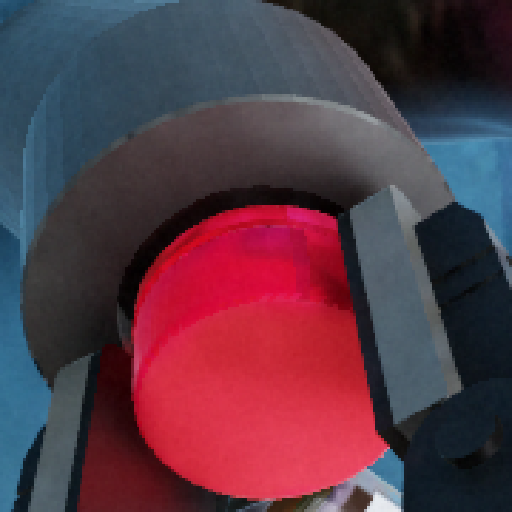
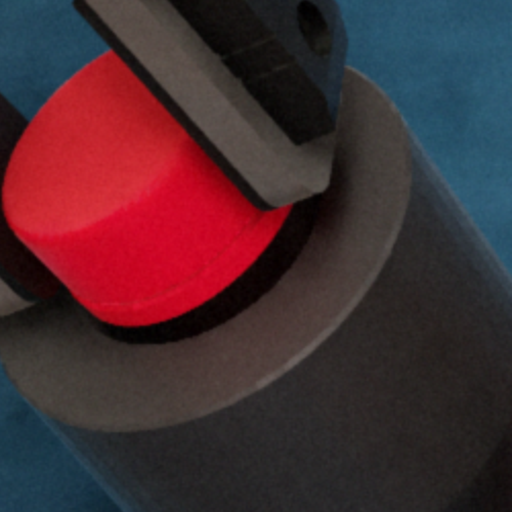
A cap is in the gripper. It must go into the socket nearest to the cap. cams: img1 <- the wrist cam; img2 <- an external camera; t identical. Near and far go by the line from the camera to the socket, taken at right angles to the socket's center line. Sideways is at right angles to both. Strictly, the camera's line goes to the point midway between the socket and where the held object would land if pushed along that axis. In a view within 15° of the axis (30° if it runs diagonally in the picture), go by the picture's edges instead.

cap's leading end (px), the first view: [269, 316]
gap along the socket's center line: 3 mm
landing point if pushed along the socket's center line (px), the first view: [264, 301]
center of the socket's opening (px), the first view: [251, 303]
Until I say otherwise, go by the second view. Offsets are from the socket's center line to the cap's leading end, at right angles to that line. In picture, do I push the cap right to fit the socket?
No
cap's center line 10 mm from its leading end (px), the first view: [274, 370]
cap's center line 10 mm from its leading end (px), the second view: [138, 164]
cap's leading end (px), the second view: [189, 218]
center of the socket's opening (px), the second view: [193, 233]
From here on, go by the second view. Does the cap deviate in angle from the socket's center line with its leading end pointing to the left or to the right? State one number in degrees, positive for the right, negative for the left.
+4.5
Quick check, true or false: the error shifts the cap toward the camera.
True
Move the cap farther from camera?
Yes
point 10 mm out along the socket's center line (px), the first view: [267, 352]
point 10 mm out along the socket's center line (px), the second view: [152, 180]
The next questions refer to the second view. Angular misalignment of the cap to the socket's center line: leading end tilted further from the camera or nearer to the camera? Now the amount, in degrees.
nearer, 6.3°
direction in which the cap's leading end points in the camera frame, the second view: [0.61, 0.60, 0.52]
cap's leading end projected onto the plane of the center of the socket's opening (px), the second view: [202, 235]
